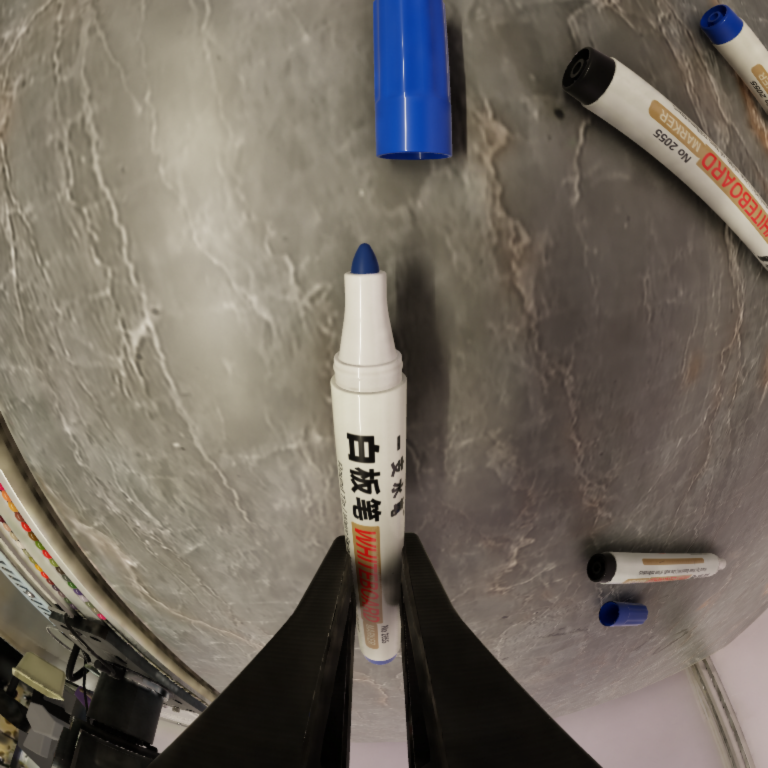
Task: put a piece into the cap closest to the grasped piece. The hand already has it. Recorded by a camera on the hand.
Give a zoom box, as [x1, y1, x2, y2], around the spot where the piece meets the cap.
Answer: [190, 70, 560, 440]
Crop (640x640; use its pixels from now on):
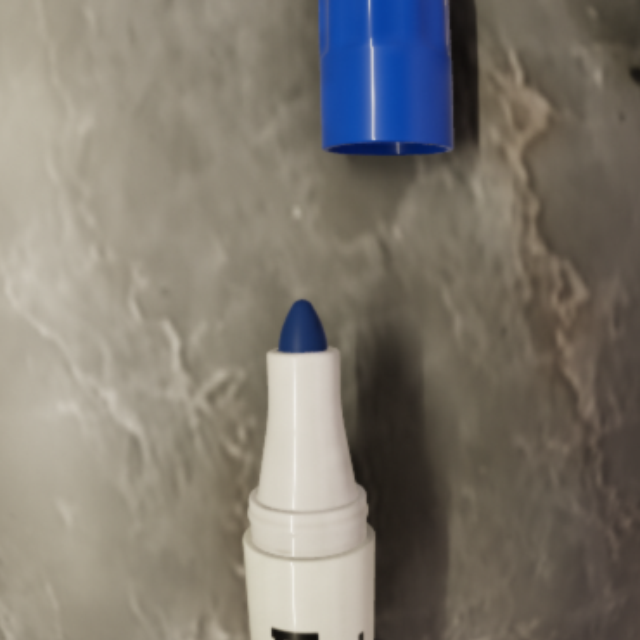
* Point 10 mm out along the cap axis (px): [389, 237]

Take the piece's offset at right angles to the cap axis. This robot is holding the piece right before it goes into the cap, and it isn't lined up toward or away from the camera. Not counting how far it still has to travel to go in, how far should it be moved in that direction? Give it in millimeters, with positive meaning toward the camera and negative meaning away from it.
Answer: -12.1 mm

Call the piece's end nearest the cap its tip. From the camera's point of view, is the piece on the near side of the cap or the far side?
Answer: The near side.

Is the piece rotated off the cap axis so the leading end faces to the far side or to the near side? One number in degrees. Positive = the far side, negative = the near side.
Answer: 4
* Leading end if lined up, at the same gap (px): [389, 285]
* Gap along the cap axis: 15.4 mm
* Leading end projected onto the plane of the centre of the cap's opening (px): [296, 137]
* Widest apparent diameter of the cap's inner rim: 114 px
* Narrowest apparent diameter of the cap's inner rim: 12 px

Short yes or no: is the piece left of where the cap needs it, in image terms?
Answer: Yes
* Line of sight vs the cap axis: 84 deg
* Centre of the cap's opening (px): [387, 149]
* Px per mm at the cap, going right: 9.3
